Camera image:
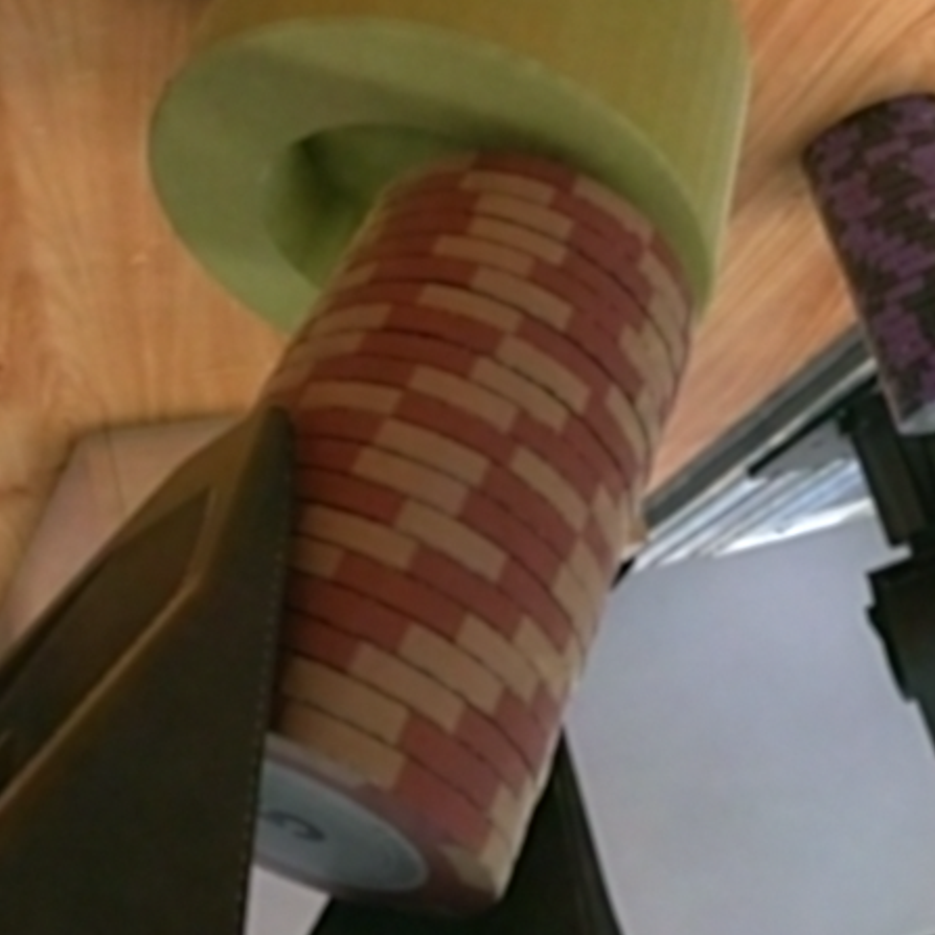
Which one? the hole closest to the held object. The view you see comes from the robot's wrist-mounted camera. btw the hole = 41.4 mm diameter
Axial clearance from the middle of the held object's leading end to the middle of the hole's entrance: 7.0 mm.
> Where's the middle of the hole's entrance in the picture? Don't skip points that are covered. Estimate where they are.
(419, 241)
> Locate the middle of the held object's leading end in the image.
(527, 289)
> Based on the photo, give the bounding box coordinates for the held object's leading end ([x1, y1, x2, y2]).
[365, 149, 696, 407]
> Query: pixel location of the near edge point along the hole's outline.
(447, 133)
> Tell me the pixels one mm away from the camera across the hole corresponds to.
4.8
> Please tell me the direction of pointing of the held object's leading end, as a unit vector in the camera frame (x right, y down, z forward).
[0.32, -0.73, 0.61]
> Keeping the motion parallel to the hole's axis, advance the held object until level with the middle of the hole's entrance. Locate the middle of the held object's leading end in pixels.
(540, 241)
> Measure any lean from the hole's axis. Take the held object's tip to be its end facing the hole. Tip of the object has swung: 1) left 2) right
2
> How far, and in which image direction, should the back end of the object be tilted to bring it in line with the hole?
7° to the right
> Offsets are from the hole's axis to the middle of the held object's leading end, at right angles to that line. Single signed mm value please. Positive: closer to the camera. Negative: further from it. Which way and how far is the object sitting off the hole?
7
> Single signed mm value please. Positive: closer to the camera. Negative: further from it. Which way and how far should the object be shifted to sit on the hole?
-7
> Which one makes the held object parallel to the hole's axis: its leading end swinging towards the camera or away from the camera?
Towards
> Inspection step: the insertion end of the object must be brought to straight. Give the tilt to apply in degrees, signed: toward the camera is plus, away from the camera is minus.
7°
